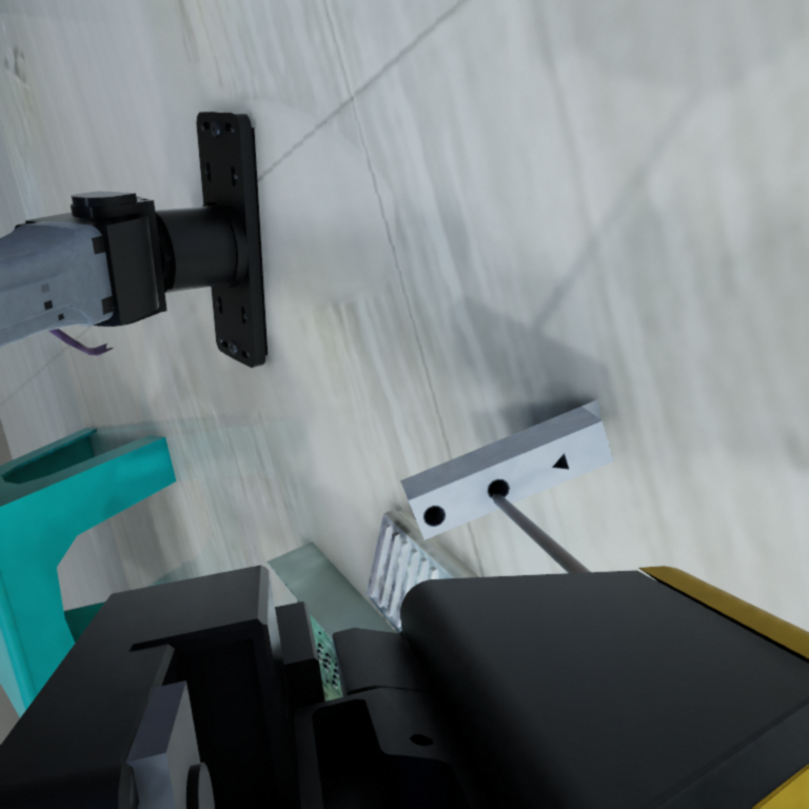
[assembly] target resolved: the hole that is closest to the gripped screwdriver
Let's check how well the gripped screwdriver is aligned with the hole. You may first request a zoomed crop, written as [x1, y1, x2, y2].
[450, 450, 560, 560]
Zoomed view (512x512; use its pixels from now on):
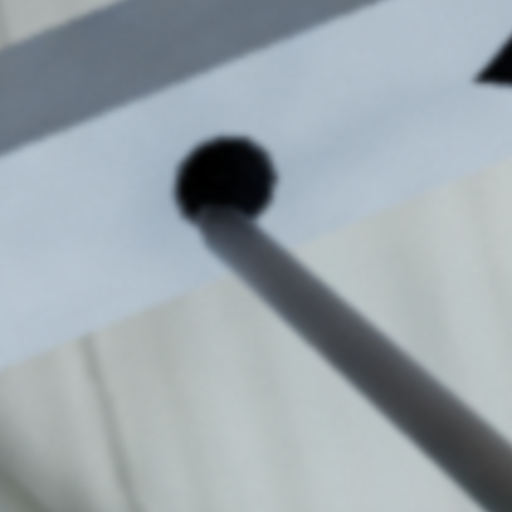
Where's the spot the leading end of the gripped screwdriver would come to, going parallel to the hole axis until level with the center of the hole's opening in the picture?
[203, 210]
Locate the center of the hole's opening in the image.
[225, 184]
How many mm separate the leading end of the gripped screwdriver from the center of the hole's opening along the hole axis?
0 mm
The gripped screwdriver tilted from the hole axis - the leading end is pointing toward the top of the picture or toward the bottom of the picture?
Down
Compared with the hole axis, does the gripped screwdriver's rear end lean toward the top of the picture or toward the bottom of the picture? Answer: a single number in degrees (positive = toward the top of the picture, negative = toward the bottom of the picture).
11
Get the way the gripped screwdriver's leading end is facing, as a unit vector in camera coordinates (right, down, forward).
[-0.10, -0.07, 0.99]
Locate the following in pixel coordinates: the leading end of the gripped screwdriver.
[204, 212]
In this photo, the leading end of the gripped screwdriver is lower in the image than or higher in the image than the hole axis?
Lower
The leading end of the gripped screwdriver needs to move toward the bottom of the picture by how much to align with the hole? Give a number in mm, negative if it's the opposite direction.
-3
